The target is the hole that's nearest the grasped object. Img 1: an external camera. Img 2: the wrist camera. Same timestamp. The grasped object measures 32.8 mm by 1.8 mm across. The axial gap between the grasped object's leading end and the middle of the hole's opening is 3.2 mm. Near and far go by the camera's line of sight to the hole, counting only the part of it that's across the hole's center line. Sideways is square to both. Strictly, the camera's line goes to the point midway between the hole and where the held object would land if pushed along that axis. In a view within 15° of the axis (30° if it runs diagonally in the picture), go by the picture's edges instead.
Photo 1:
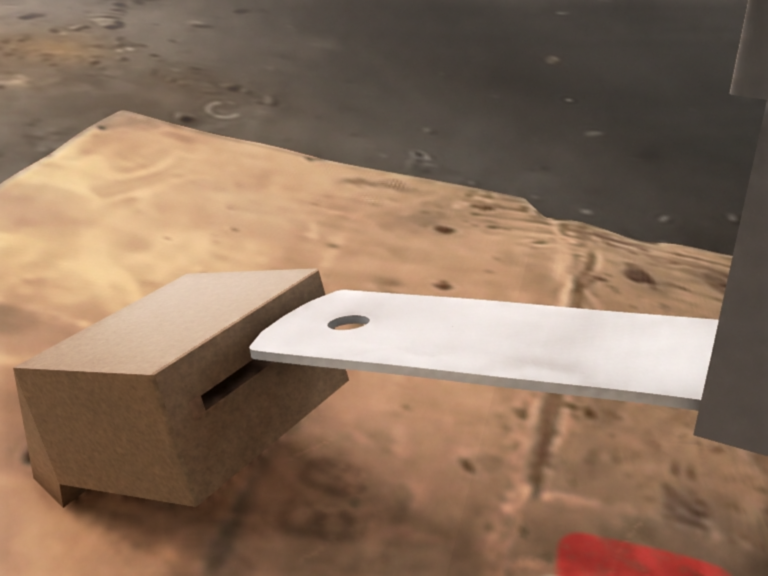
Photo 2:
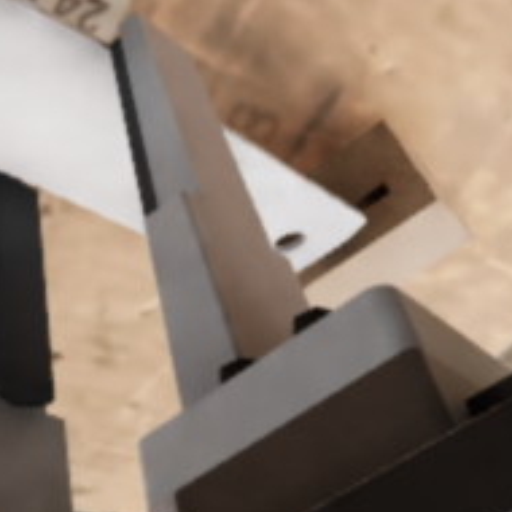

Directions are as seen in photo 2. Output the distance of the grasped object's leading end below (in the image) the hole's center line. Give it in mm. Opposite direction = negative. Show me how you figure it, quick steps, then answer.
Leading end at [317, 256], hole at [331, 225]
Gap along the axis ≈ 3.2 mm
Pushed straight in, it lands at [321, 259]
Its miss has a component of 33.9 px down in the image
Scale that way ≈ 3.92 px/mm
Offset = 33.9 / 3.92 = 8.6 mm
Final answer: 8.6

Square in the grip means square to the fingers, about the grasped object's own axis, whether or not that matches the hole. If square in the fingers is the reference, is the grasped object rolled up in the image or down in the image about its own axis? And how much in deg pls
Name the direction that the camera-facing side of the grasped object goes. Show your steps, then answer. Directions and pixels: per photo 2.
Across its leading end, its midline runs from [281, 279] to [353, 233]
Square in the fingers, that would run from [281, 280] to [353, 232]
So it's rolled about 2° down in the image
Final answer: 2 deg down

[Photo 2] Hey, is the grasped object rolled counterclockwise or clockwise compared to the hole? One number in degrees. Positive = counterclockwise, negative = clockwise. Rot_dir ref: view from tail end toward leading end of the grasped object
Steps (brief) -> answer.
Across its leading end, its midline runs from [281, 279] to [353, 233]
Matched to the hole, that would run from [282, 281] to [352, 231]
So it's rolled about 3° clockwise
Final answer: -3

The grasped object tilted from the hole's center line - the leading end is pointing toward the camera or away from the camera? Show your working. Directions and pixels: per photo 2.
If it were straight, the grasped object would be seen about 25° from end-on
It's seen about 32° from end-on
Its tail end leans 32 - 25 = 7° away from the camera, so its leading end points toward the camera
Final answer: Toward
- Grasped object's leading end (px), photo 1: [285, 319]
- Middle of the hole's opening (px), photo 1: [261, 361]
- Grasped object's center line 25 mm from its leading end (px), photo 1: [396, 330]
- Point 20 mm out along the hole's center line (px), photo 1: [342, 364]
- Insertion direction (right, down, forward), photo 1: [-0.82, 0.02, 0.58]
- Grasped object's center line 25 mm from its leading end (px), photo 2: [265, 228]
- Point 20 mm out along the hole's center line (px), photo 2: [300, 205]
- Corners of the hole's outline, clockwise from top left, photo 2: [275, 257], [384, 182], [390, 192], [280, 266]
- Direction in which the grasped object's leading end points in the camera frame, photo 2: [0.58, 0.33, 0.75]
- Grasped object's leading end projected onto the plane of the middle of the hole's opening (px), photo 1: [273, 319]
